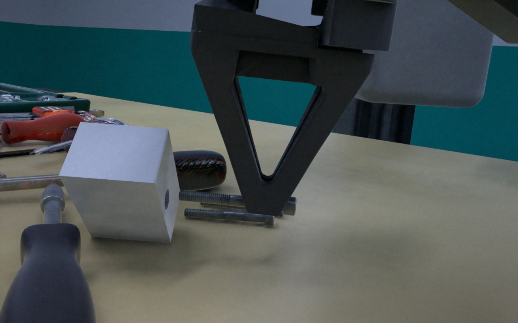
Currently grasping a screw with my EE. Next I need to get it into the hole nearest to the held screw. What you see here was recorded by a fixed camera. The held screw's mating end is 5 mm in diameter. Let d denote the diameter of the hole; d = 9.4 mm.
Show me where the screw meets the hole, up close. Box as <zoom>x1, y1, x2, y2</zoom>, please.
<zoom>130, 120, 240, 230</zoom>
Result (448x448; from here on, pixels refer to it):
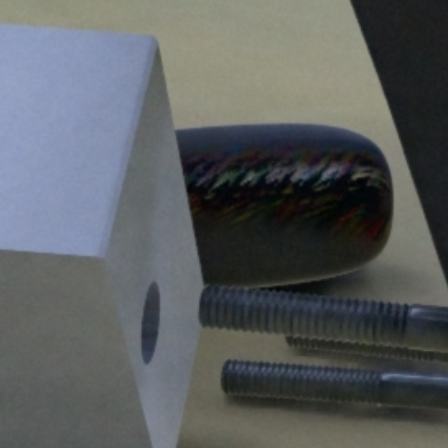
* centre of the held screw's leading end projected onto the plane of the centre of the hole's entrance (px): (148, 301)
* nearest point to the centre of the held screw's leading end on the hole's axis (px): (203, 327)
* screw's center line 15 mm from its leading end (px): (338, 319)
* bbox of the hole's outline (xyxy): [141, 281, 160, 364]
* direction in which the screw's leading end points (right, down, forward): [-1.00, -0.10, 0.01]
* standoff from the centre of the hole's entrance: 0.59 cm
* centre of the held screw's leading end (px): (202, 305)
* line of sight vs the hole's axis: 78.3 degrees
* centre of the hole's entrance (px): (150, 322)
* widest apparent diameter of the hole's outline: 84 px
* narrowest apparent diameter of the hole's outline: 18 px
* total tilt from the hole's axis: 1.2 degrees
